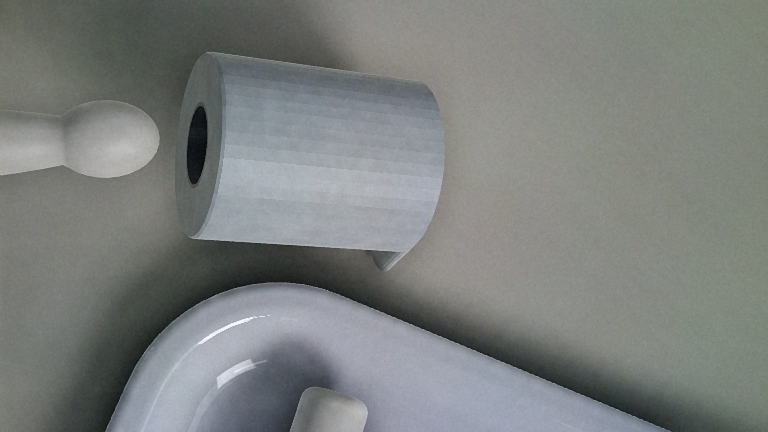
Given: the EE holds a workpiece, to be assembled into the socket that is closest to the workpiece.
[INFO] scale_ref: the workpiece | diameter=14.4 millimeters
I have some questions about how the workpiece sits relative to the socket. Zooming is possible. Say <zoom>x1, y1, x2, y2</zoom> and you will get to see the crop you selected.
<zoom>10, 0, 260, 250</zoom>
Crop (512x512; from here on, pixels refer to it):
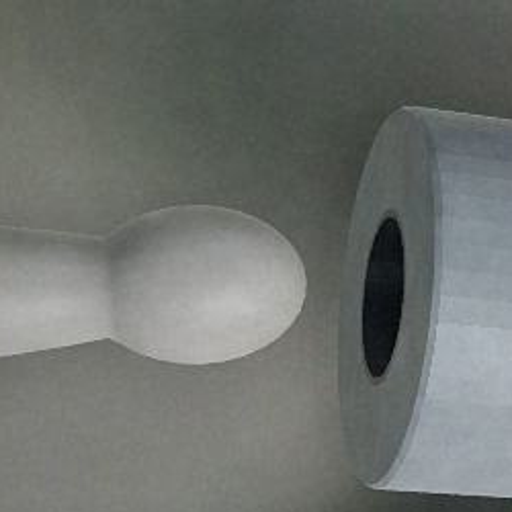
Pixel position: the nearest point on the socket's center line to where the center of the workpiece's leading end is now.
x=299, y=288
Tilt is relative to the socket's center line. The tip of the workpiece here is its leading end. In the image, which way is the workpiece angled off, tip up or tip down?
Tip up
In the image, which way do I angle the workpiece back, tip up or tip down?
Tip down
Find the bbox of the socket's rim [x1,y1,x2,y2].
[362, 217, 404, 377]
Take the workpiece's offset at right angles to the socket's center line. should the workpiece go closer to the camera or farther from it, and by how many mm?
farther from the camera, 2.7 mm
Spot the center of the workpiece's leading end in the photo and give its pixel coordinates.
x=306, y=281
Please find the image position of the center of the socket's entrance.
x=382, y=297
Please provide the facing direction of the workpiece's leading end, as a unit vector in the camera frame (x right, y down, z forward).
[0.99, -0.05, 0.16]
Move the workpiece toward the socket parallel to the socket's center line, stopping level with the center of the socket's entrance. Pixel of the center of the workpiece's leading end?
x=390, y=289
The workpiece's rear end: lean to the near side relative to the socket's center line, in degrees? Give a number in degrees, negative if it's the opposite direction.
-15
